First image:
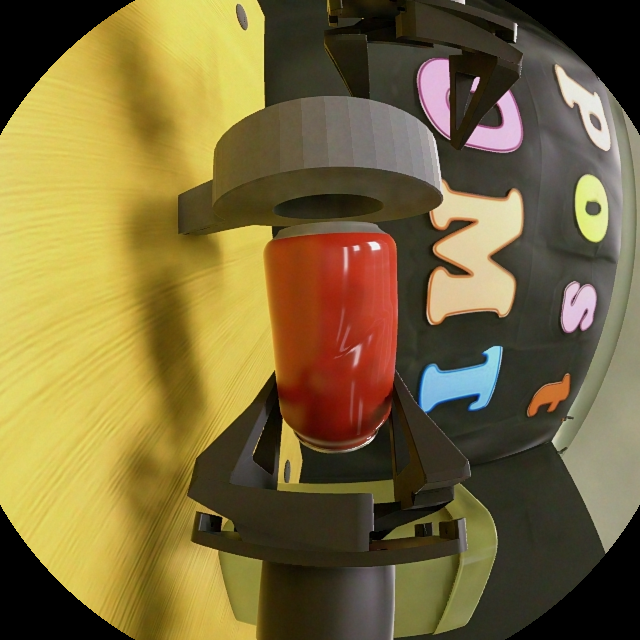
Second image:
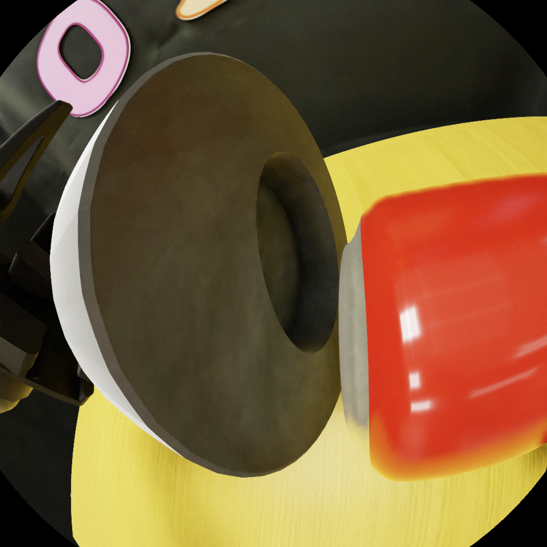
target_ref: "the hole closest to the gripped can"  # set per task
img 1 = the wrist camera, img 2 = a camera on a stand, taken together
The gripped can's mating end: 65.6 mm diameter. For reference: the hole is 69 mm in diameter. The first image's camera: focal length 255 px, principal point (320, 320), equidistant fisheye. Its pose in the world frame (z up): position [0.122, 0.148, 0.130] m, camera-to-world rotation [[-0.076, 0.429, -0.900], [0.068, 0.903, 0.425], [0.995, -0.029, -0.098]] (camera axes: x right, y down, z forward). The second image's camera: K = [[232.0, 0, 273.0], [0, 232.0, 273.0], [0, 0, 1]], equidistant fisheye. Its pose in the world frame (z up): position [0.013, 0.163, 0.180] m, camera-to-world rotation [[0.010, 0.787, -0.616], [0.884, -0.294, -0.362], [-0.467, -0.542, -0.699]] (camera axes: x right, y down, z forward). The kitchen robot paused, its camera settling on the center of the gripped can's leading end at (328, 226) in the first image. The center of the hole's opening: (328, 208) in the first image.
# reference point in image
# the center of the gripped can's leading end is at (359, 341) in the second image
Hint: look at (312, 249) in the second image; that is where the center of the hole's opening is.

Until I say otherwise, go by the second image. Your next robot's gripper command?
Swing the gripped can's rear end 2° toward the bottom of the picture, pivoting on its leading end. Shift the gripped can 27.6 mm toward the top of the picture and 17.6 mm to the far side. Then push it straight in.
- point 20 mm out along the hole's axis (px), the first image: (330, 239)
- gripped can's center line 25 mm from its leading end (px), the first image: (330, 276)
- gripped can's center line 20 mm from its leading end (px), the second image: (438, 332)
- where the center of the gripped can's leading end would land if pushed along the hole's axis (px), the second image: (298, 342)
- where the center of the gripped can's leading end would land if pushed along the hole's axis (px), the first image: (326, 194)
